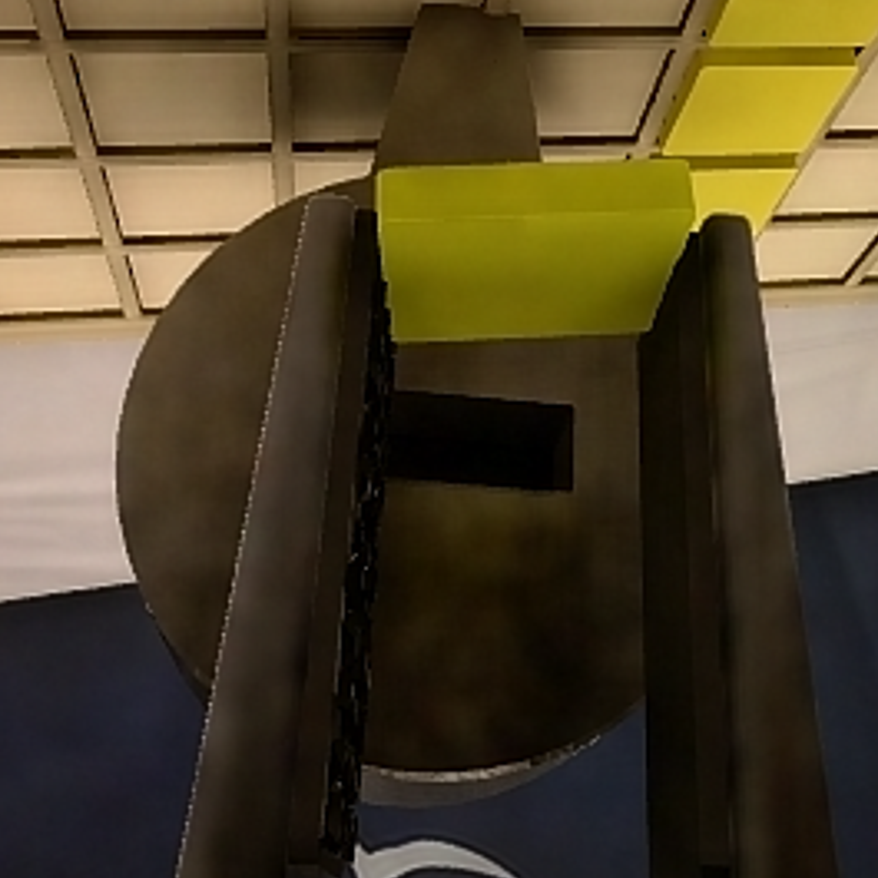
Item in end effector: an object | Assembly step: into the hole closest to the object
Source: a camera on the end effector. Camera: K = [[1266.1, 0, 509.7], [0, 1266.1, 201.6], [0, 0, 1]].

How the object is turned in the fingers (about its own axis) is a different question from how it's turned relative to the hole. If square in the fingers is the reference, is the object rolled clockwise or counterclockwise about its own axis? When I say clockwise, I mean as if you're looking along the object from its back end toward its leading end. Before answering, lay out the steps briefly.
Across its leading end, its midline runs from (388, 320) to (649, 309)
Square in the fingers, that would run from (389, 308) to (650, 320)
So it's rolled about 6° counterclockwise
Final answer: Counterclockwise

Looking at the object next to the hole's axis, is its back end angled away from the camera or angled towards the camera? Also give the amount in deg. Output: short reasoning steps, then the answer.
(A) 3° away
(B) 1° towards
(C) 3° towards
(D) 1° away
If it were straight, the object would be seen about 26° from end-on
It's seen about 23° from end-on
Its back end leans 26 - 23 = 3° towards the camera, so its leading end points away from the camera
Final answer: C

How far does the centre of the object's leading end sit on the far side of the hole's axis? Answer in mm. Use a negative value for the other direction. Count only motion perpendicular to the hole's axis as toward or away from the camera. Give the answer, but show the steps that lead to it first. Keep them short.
Leading end at (520, 314), hole at (441, 436)
Gap along the axis ≈ 27.8 mm
Pushed straight in, it lands at (484, 416)
Its miss has a component of 32.3 px away from the camera
Scale that way ≈ 8.36 px/mm
Offset = 32.3 / 8.36 = 3.9 mm
Final answer: 3.9

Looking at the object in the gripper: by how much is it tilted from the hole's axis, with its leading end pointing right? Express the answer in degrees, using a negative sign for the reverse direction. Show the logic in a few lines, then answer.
Leading end at (520, 314)
20 mm back along its center line: (533, 218)
If it were straight, that would be at (555, 212)
The difference has a component of 19.7 px left
At about 12.22 px/mm, that's 19.7 / 12.22 = 1.6 mm
Its back end leans asin(1.6 / 20) = 5° that way, so its leading end points right
Final answer: 5

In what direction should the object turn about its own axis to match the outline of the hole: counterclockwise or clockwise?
Clockwise

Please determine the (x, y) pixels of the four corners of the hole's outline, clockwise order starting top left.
(311, 382), (574, 405), (573, 492), (300, 470)

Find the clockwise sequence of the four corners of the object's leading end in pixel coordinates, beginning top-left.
(388, 296), (646, 285), (652, 333), (389, 344)

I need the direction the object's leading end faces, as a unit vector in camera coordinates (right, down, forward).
[-0.05, 0.47, 0.88]

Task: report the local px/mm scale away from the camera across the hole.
8.5

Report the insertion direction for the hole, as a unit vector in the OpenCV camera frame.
[-0.14, 0.50, 0.86]
